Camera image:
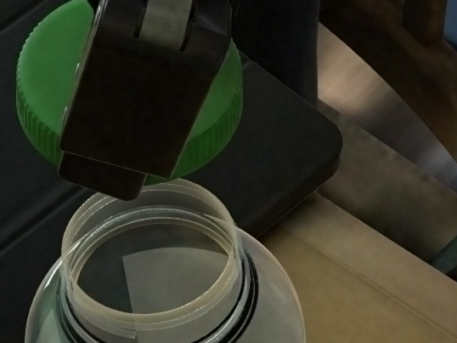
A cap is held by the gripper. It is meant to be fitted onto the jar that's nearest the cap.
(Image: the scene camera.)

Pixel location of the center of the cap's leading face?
(129, 97)

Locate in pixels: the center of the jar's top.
(148, 244)

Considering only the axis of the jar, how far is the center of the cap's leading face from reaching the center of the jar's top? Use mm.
36 mm

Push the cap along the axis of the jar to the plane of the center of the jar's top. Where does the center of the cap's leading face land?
(143, 181)

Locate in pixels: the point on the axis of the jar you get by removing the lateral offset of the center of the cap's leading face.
(134, 162)

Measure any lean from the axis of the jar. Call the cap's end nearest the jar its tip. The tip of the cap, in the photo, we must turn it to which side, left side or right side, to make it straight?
right

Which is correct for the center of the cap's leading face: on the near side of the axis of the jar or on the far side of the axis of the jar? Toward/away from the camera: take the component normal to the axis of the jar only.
far side

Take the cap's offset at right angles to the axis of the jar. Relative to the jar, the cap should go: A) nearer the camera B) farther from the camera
A
